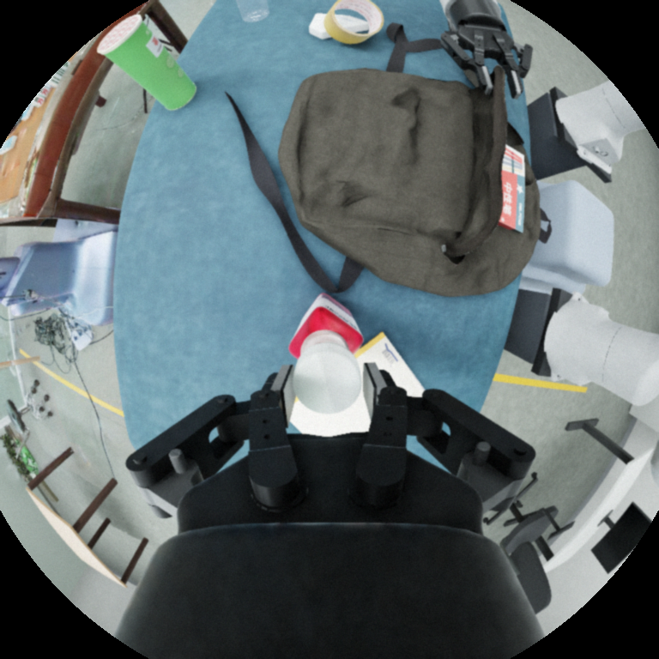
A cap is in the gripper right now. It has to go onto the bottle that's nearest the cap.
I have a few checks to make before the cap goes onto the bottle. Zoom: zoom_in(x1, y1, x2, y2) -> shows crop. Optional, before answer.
zoom_in(260, 300, 380, 420)
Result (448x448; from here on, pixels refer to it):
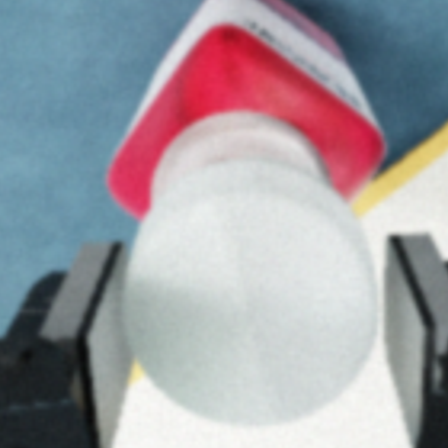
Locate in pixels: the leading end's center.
[252, 272]
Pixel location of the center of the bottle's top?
[241, 233]
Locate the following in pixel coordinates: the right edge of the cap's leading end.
[373, 272]
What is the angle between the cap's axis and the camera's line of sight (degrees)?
22.7°
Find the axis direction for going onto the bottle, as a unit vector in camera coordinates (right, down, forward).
[-0.01, -0.23, 0.97]
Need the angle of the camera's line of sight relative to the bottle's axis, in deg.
20.8°
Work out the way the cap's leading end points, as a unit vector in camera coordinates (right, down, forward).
[0.00, -0.23, 0.97]
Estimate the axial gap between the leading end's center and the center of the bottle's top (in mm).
31 mm
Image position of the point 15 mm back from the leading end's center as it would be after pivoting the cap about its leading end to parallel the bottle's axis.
[252, 310]
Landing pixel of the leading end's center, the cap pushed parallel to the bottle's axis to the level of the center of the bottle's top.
[252, 212]
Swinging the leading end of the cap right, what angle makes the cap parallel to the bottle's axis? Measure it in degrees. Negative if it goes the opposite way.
-0.7
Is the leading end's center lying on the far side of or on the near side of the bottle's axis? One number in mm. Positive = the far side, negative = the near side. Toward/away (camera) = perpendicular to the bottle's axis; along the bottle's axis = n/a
-5
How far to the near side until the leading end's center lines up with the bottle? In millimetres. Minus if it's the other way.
-5
